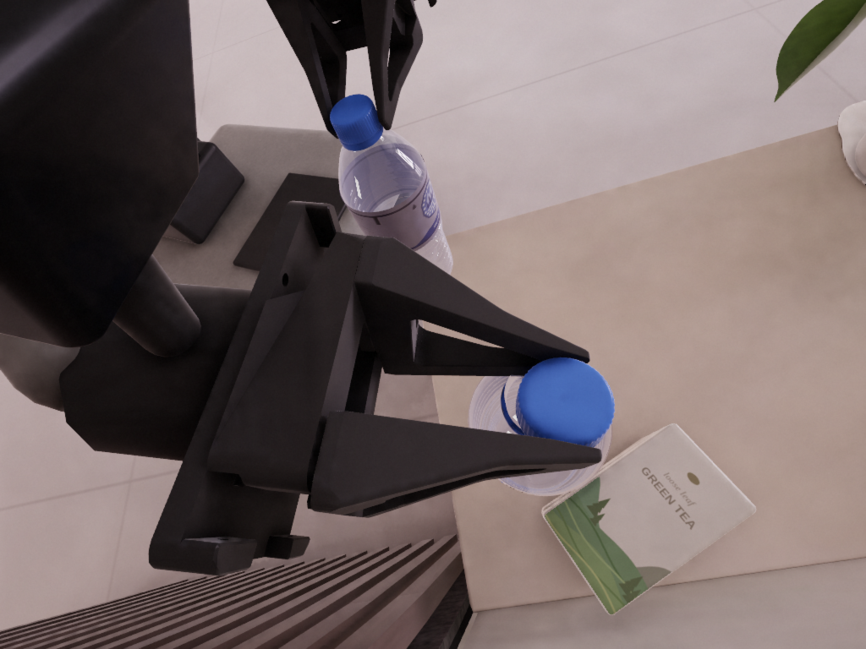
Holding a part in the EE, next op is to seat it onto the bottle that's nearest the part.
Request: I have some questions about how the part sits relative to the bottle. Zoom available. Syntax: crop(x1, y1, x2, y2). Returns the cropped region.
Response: crop(450, 290, 680, 520)
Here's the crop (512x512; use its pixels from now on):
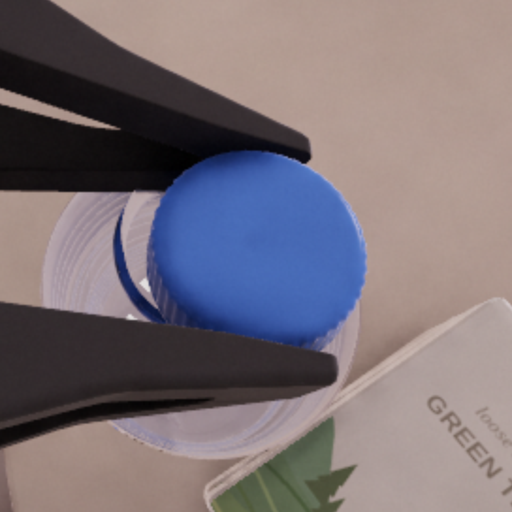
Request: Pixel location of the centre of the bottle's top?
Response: (201, 233)
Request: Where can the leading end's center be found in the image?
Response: (246, 268)
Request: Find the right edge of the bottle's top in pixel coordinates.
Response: (284, 229)
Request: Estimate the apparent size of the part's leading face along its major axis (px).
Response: 212 px
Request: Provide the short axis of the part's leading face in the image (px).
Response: 186 px
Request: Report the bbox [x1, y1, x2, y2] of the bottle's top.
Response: [122, 159, 284, 313]
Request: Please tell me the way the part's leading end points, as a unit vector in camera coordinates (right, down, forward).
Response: [0.18, 0.49, 0.86]
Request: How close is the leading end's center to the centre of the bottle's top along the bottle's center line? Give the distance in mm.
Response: Hard to tell from nearly end-on: roughly 2 to 17 mm. A look from the side would help.
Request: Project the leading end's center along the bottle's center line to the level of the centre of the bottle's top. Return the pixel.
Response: (243, 275)
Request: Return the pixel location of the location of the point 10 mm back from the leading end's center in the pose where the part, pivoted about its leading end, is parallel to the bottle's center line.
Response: (252, 254)
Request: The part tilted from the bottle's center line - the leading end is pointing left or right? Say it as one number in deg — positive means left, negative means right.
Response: 3
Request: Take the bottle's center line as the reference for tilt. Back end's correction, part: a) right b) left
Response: b
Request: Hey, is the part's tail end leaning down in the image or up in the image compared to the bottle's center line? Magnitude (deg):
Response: Up, 5°
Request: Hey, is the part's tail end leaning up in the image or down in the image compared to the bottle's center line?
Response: Up
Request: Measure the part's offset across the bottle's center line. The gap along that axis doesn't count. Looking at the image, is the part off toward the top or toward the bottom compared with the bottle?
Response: It's off toward the bottom of the image.
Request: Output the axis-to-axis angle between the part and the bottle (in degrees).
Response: 6°
